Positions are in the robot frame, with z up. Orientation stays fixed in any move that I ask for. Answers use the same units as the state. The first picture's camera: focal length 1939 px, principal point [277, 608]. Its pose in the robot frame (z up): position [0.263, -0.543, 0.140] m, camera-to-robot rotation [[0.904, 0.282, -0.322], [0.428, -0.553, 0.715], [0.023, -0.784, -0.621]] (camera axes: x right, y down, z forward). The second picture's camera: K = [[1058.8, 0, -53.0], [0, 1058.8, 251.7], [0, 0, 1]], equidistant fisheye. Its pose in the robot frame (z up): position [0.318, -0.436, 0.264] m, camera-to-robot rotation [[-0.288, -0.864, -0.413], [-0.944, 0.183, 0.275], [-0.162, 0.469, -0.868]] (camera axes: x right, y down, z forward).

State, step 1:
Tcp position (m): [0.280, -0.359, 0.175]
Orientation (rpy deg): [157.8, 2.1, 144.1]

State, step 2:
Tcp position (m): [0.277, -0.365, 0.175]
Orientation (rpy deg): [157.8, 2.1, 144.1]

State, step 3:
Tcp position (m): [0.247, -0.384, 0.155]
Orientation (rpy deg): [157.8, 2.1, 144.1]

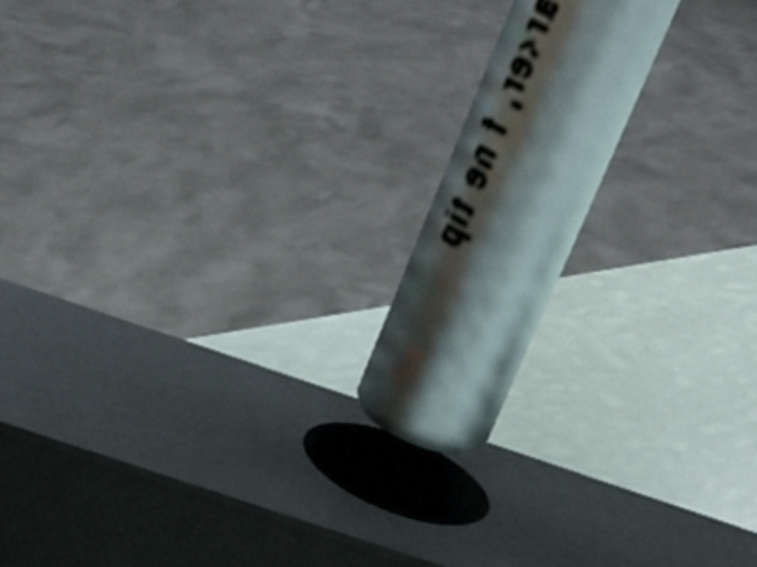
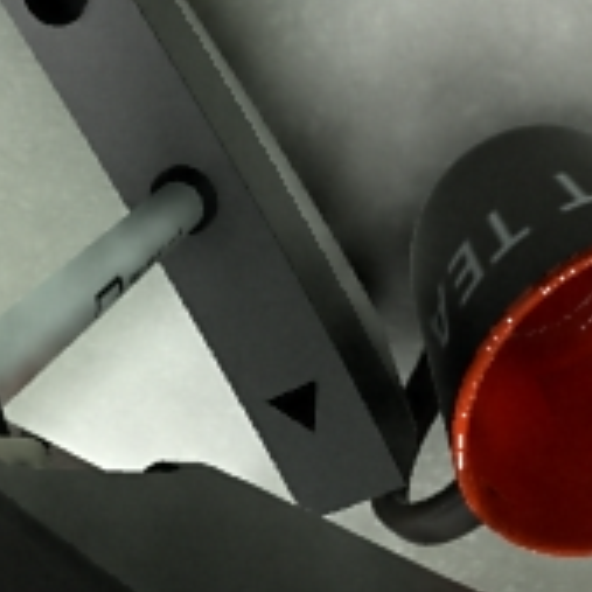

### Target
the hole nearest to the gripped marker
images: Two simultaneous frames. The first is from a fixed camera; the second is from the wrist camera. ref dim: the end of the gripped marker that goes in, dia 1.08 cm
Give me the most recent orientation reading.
[157.8, 2.1, 144.1]
